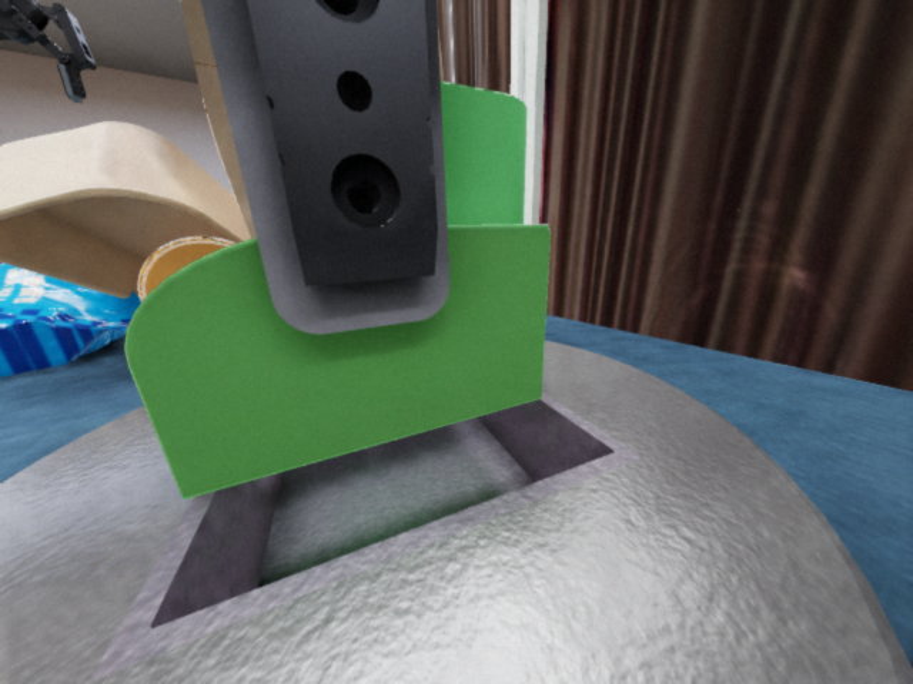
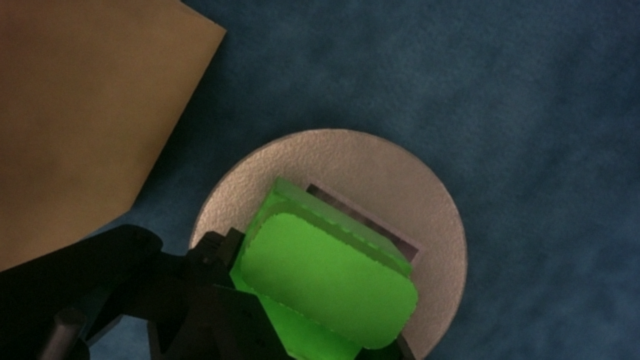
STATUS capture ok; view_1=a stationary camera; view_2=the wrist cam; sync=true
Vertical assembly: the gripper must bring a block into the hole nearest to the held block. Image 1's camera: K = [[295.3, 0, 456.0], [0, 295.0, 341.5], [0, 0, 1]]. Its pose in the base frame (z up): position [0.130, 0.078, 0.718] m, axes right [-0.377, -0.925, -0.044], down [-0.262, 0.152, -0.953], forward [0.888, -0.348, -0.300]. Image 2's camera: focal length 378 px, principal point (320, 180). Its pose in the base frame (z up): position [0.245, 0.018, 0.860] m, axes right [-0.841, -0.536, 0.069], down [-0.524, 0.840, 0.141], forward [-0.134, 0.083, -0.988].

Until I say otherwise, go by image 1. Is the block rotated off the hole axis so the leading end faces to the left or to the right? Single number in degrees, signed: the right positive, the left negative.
0
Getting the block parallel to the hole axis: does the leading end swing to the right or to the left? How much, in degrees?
0°
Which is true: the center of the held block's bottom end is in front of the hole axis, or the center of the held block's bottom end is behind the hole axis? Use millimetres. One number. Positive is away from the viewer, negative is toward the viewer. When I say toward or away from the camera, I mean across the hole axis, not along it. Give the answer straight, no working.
14.6
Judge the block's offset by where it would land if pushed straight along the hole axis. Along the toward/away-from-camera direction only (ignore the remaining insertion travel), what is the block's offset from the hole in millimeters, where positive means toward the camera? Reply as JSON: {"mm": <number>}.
{"mm": -14.6}
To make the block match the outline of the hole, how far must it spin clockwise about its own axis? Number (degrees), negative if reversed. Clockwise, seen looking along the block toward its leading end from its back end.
2
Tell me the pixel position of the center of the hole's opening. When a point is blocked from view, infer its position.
(398, 409)
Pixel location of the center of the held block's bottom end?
(374, 375)
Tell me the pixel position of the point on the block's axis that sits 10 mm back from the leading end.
(369, 340)
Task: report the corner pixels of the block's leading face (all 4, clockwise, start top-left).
(261, 359), (440, 331), (542, 399), (181, 502)
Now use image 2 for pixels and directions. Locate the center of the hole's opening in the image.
(331, 271)
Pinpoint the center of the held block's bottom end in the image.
(301, 263)
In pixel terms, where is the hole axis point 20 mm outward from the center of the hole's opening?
(335, 288)
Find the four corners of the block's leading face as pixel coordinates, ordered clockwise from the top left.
(277, 175), (390, 240), (323, 345), (211, 288)
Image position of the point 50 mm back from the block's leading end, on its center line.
(306, 316)
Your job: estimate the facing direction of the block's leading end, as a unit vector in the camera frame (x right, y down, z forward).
[-0.08, -0.15, 0.99]
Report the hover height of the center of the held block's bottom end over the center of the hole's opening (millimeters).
3.4 mm
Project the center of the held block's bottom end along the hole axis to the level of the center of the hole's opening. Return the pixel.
(301, 261)
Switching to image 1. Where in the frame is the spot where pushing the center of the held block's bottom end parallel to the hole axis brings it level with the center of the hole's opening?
(375, 386)
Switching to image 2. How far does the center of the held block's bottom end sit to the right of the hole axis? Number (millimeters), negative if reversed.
-13.4
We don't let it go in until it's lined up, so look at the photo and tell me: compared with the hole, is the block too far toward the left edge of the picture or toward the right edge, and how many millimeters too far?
Toward the left edge, 13.4 mm
